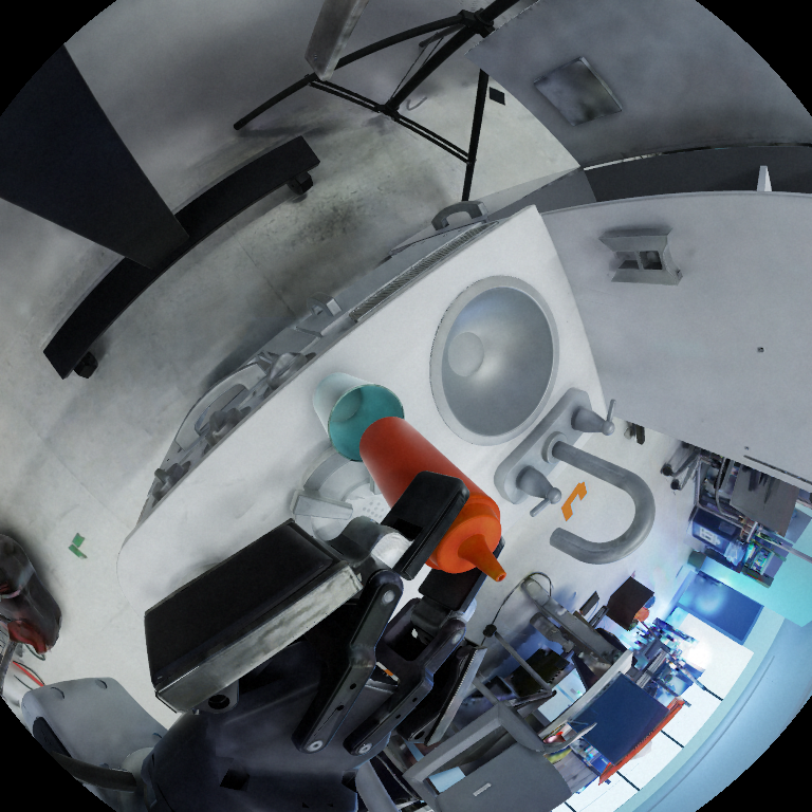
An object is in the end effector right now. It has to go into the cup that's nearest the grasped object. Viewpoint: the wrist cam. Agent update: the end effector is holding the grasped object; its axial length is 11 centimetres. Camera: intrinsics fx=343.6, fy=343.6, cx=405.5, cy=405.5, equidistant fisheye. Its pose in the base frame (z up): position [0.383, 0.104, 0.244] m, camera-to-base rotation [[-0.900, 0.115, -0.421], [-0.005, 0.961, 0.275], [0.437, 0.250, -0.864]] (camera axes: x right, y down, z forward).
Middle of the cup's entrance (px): [368, 424]
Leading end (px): [387, 444]
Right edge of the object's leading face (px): [415, 440]
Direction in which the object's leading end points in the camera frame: [-0.37, -0.31, 0.88]
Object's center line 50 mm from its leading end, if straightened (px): [431, 482]
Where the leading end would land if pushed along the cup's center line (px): [381, 438]
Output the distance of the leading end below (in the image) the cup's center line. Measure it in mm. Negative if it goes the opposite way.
10
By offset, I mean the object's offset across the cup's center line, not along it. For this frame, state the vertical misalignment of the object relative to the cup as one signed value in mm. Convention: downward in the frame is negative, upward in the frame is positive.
-10 mm
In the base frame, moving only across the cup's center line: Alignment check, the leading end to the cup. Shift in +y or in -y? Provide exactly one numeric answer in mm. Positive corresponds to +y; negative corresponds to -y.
-10
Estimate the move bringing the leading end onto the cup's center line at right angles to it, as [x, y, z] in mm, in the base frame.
[8.3, -9.9, 0.0]
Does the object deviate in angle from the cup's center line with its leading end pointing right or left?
Right
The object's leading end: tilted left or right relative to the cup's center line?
Right
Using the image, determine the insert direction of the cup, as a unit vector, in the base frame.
[0.00, 0.00, -1.00]
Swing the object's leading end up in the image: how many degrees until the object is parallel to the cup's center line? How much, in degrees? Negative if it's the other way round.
-3
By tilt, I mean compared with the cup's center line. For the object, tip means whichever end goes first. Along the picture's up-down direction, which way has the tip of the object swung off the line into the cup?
Upward
